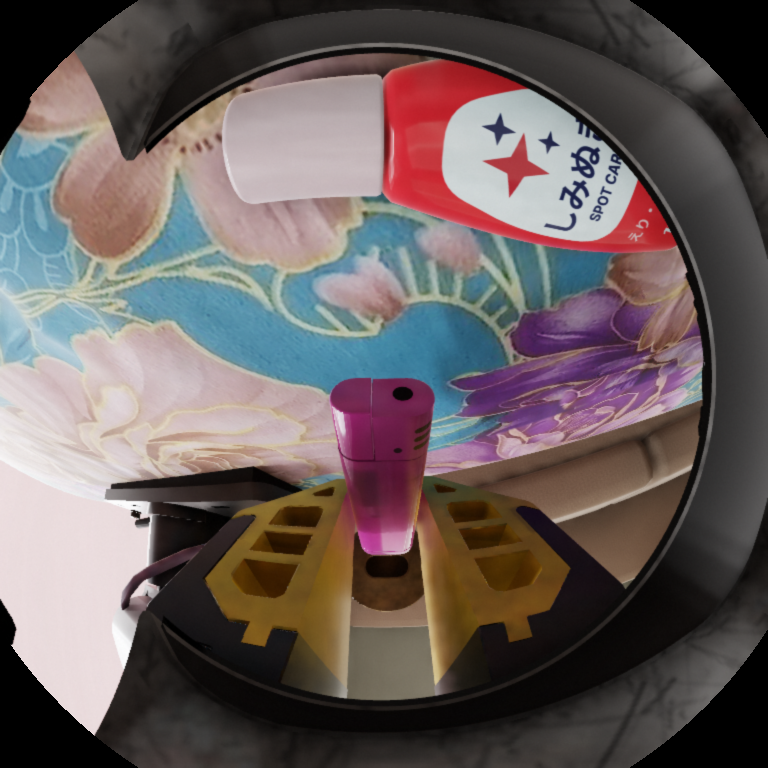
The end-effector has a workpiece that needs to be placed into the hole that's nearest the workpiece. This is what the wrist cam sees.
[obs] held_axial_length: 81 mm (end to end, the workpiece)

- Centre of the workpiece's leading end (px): (386, 543)
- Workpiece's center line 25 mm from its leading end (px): (385, 518)
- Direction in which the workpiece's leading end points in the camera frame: [0.02, 0.75, 0.66]
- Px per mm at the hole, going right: 2.2

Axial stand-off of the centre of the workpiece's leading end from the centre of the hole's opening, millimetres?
Can't tell exactly from nearly end-on: roughly 18 to 34 mm. A look from the side would help.
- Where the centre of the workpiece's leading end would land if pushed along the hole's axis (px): (386, 545)

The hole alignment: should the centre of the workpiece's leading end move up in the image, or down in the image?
Down

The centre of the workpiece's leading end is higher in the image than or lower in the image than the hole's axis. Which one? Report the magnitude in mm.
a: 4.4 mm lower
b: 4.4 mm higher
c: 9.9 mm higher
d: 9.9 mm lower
c

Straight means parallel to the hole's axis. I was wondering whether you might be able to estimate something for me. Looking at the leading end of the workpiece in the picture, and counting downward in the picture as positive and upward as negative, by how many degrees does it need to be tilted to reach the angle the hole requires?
-16°

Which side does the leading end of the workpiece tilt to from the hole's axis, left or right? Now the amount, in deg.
1 deg right
